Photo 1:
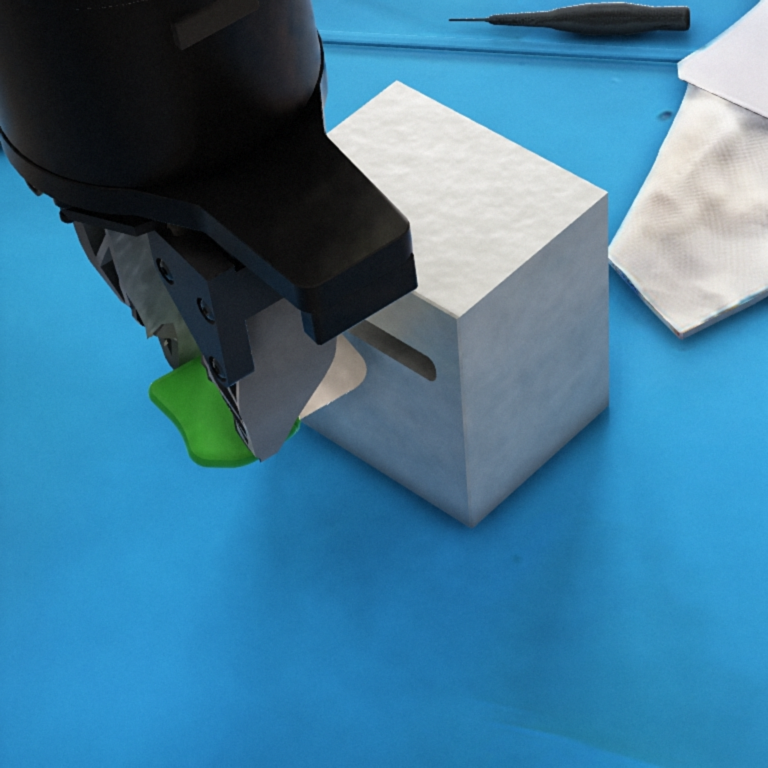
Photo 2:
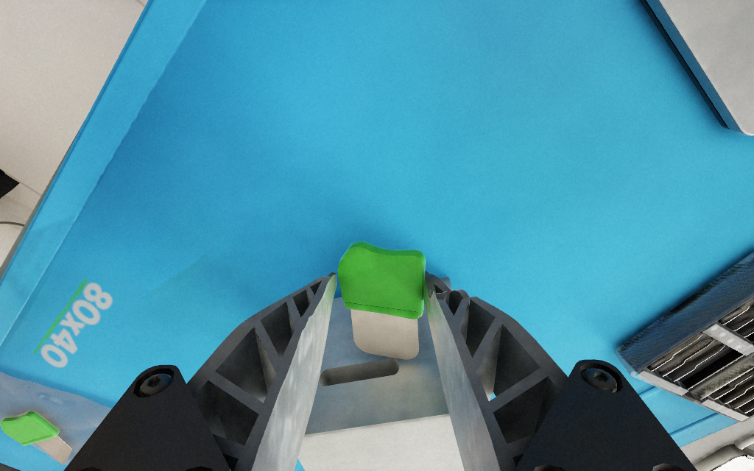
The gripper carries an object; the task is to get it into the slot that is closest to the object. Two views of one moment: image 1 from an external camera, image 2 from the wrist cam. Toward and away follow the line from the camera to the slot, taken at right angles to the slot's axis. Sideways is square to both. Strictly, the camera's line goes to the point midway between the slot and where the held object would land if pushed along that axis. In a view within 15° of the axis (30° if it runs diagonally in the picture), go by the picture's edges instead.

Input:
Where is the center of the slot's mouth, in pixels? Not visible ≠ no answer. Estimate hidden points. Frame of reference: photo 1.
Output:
(386, 343)
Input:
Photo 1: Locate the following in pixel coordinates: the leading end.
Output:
(344, 337)
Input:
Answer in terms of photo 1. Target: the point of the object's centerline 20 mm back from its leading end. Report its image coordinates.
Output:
(276, 378)
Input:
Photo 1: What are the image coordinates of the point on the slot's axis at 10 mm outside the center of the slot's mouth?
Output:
(357, 367)
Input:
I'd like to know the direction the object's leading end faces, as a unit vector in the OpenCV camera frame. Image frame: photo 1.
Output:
[0.79, -0.48, 0.39]
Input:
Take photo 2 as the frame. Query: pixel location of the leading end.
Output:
(386, 356)
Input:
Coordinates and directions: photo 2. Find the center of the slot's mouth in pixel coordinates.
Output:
(358, 372)
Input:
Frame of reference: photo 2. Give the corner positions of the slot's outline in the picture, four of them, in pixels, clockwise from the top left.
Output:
(321, 370), (398, 357), (399, 374), (317, 387)
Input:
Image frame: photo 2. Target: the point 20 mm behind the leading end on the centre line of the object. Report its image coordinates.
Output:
(383, 315)
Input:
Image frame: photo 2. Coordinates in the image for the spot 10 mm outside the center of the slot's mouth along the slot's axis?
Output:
(351, 353)
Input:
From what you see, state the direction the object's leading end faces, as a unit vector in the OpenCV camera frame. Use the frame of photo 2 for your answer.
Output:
[0.07, 0.88, 0.47]
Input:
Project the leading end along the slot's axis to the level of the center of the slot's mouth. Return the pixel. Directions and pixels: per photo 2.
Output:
(387, 360)
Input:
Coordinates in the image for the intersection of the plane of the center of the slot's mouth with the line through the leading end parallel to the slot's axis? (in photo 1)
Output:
(351, 331)
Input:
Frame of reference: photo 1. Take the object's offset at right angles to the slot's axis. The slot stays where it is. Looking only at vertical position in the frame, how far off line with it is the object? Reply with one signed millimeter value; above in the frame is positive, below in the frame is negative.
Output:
+7.2 mm
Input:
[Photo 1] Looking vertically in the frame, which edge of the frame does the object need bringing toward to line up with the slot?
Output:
The bottom edge
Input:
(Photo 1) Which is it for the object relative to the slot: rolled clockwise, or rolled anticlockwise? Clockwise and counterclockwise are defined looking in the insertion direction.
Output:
clockwise
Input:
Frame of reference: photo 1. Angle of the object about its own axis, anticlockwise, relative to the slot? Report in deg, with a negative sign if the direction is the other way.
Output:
-16
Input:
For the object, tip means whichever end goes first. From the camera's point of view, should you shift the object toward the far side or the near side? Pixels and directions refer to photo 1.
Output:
The near side
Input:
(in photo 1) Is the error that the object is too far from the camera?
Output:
Yes
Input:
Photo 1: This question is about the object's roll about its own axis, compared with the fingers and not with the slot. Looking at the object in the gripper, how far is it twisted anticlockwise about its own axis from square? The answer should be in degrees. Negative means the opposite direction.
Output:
-16
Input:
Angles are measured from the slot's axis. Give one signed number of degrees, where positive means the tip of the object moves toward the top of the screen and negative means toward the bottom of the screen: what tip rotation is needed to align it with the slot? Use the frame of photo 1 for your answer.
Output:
8
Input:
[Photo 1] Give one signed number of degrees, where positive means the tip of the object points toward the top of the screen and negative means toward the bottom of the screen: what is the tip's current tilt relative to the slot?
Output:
-8
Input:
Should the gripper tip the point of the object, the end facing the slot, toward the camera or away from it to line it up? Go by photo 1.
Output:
Away from it
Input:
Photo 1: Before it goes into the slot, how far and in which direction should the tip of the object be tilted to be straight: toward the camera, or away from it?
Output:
6° away from the camera
